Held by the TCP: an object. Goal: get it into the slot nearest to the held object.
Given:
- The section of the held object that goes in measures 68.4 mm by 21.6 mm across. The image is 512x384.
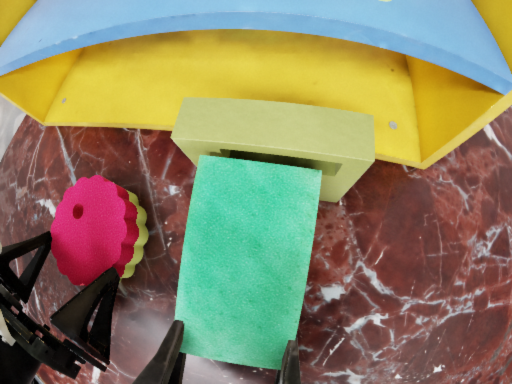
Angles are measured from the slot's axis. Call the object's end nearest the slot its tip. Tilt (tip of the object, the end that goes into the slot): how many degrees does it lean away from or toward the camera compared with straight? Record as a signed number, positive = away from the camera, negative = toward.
-6°

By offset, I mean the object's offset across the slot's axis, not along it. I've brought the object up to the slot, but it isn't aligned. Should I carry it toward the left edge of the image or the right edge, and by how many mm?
The right edge, 11.1 mm
